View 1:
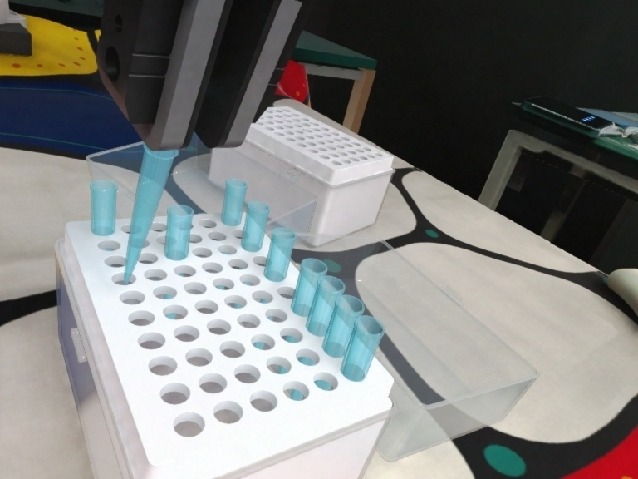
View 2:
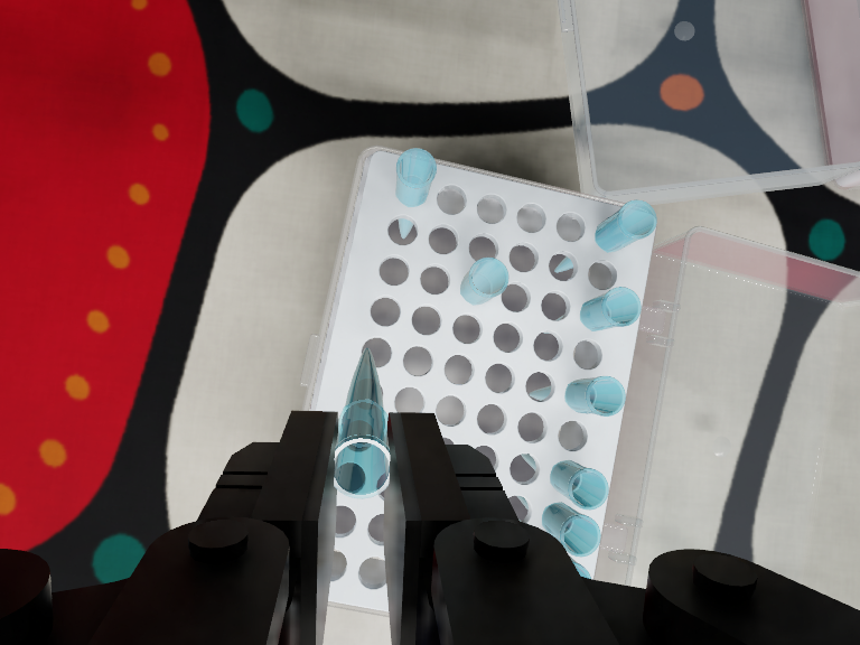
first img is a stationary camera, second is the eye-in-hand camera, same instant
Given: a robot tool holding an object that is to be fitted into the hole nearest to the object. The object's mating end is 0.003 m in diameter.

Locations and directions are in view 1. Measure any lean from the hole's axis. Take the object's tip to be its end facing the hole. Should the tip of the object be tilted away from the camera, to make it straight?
No
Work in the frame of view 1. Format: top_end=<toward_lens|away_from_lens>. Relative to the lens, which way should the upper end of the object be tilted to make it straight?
top_end=away_from_lens
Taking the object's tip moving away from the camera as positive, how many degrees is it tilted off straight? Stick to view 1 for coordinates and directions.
14.1°
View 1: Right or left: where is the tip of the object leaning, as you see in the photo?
left
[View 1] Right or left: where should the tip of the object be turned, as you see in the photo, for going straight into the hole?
right
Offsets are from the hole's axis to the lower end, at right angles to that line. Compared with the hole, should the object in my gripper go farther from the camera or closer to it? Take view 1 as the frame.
It should go farther from the camera.
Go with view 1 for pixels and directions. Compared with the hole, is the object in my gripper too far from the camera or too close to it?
It's too close to the camera.
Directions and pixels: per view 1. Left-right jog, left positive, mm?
-2 mm
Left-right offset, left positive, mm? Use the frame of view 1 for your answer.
2 mm
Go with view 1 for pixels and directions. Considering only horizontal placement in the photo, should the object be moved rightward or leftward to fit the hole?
It should be moved rightward.
